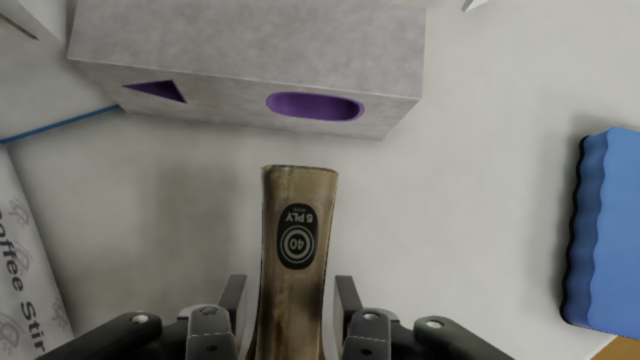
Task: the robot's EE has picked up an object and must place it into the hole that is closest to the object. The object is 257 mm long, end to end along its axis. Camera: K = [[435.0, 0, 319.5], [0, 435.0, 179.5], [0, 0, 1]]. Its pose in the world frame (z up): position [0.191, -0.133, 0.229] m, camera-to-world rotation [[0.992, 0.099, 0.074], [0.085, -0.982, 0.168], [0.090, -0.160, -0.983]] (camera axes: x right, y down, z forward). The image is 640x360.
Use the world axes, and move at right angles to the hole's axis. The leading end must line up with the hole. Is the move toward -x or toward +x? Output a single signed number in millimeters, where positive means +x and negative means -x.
4.1
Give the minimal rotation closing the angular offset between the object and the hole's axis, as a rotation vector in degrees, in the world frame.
[-1, 0, 0]
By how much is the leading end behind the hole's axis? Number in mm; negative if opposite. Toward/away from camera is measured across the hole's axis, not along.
-0.7
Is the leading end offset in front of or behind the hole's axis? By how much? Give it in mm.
in front, 0.7 mm
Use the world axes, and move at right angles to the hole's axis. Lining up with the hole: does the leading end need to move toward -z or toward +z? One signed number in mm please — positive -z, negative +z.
0.6
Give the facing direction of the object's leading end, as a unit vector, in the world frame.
[0.00, 1.00, 0.03]
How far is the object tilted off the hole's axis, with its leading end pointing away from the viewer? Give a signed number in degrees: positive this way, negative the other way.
-1
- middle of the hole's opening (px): (315, 107)
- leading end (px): (300, 169)
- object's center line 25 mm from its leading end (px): (294, 227)
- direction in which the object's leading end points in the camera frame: [0.08, -0.99, 0.14]
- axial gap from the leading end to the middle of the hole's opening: 28.4 mm
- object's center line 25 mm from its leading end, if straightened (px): (294, 227)
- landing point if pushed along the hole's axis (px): (306, 106)
